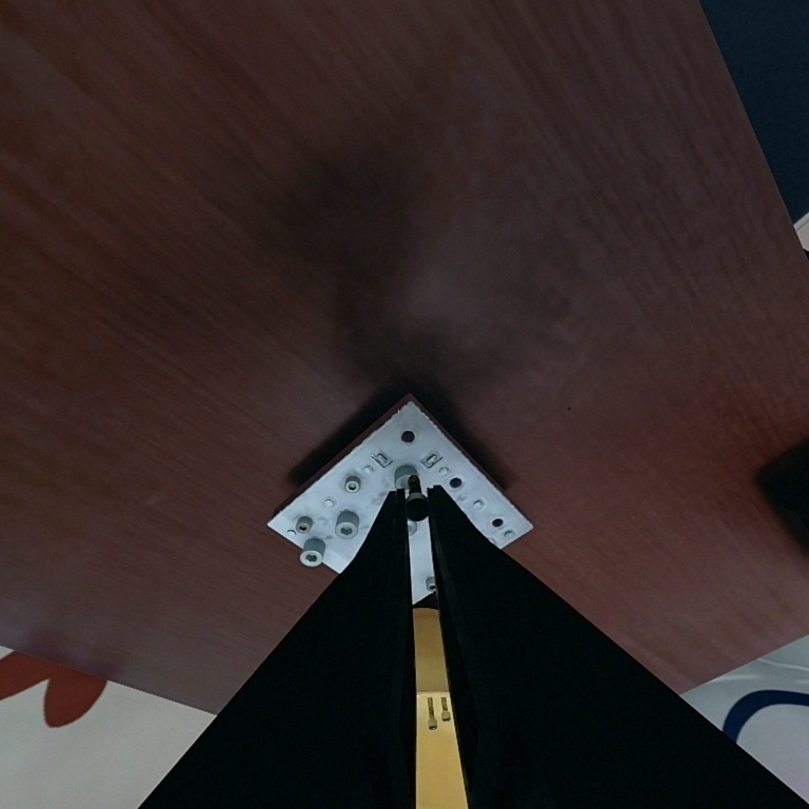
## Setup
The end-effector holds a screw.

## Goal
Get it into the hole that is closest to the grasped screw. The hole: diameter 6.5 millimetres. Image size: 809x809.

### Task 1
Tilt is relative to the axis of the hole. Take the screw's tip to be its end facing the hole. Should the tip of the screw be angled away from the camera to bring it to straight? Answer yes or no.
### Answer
no

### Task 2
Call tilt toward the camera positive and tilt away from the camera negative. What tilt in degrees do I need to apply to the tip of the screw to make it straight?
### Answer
+14°

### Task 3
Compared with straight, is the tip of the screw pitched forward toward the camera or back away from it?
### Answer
The tip is pitched back away from the camera.

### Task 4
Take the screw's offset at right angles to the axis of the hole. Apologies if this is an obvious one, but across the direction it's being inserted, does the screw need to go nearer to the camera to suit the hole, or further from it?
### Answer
nearer

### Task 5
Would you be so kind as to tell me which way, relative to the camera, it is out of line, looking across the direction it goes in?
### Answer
Away from the camera

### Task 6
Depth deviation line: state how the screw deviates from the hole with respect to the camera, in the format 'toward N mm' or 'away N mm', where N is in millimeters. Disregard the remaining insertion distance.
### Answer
away 3.3 mm
